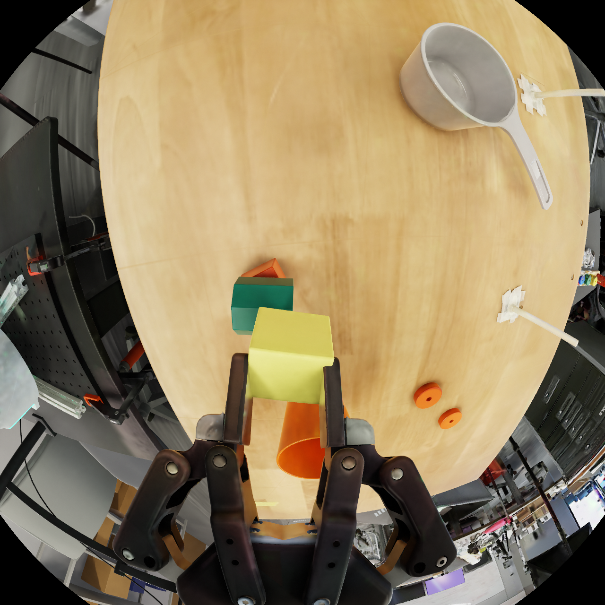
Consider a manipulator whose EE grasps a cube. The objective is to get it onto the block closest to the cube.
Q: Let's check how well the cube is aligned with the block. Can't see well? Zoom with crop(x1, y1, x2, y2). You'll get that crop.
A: crop(210, 240, 410, 440)
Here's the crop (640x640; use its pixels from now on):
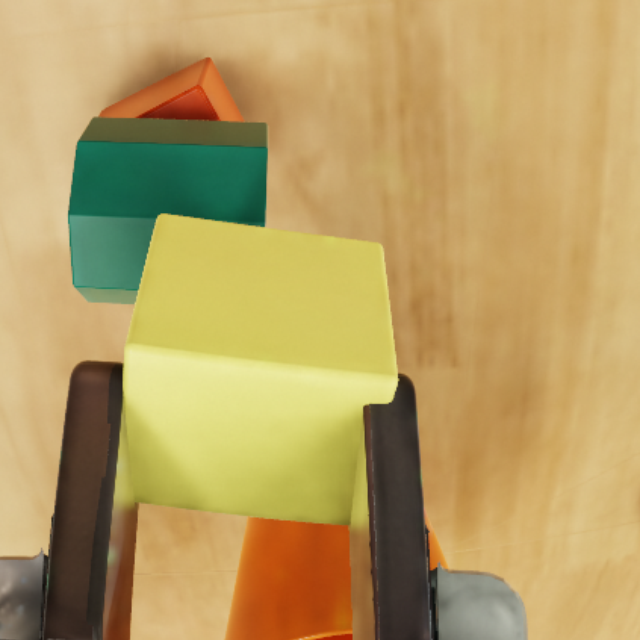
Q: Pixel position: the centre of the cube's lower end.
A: (257, 309)
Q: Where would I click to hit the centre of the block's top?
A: (166, 256)
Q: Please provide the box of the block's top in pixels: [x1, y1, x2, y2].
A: [67, 211, 267, 299]
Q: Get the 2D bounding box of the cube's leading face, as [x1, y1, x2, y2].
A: [144, 209, 383, 394]
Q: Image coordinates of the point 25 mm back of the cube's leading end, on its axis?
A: (253, 412)
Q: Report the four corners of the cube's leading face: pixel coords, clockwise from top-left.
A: (158, 209), (383, 240), (345, 394), (144, 369)
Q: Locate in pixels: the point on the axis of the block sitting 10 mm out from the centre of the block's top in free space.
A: (159, 282)
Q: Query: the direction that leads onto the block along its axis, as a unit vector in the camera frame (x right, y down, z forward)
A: [-0.03, -0.40, 0.91]
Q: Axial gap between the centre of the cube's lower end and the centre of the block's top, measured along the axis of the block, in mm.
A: 28.3 mm
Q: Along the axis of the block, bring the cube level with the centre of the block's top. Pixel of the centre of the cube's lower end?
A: (259, 230)
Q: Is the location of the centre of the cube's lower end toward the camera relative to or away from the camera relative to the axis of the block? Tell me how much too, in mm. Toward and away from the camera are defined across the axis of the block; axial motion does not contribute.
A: toward, 8.4 mm
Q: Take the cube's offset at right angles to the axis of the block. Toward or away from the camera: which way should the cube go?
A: Away from the camera
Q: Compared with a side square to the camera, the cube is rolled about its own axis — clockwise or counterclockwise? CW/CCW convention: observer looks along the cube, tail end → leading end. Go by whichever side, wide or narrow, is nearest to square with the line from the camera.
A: clockwise
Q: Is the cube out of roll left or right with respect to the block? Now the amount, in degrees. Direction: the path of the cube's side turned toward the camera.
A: right, 5°
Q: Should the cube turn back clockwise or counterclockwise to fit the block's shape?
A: counterclockwise
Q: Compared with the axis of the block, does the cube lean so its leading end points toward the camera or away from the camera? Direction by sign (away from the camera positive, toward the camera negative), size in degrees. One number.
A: -2
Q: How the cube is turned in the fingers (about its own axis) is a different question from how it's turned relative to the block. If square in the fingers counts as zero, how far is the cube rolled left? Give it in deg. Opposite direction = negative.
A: -7
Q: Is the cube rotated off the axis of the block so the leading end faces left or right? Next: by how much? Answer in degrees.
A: 0°
